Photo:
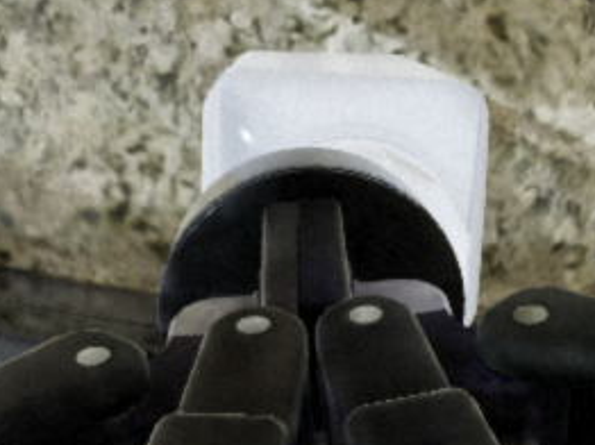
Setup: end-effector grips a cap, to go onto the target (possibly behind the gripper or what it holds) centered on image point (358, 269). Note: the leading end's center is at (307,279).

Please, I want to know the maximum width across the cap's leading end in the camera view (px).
273
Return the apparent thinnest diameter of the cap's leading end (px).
250
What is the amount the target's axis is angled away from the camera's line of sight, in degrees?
20
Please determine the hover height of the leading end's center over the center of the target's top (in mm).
10.0
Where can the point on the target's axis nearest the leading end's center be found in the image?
(363,285)
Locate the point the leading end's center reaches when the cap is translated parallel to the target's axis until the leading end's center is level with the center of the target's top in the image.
(305,263)
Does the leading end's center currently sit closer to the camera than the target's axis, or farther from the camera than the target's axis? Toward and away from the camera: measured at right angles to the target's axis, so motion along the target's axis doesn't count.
Closer
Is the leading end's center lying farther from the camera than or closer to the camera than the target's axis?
Closer
